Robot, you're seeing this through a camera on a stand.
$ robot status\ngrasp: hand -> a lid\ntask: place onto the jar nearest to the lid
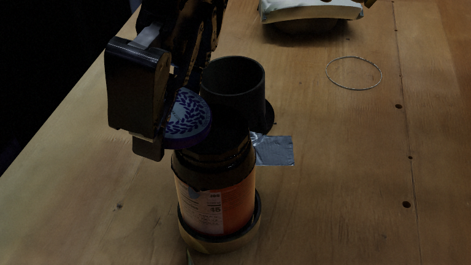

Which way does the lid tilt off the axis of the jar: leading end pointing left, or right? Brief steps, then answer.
Leading end at (168, 118)
10 mm back along its center line: (169, 108)
If it were straight, that would be at (166, 108)
The difference has a component of 3.5 px right
At about 1.36 px/mm, that's 3.5 / 1.36 = 2.6 mm
Its back end leans asin(2.6 / 10) = 15° that way, so its leading end points left
Final answer: Left
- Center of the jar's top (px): (211, 127)
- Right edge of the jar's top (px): (248, 123)
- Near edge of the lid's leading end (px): (170, 150)
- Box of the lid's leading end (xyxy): [122, 91, 210, 149]
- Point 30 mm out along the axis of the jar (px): (209, 98)
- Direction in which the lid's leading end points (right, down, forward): [-0.24, 0.72, 0.66]
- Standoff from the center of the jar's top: 15.8 mm
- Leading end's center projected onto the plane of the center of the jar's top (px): (170, 133)
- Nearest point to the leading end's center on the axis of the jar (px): (210, 112)
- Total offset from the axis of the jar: 32.3 mm
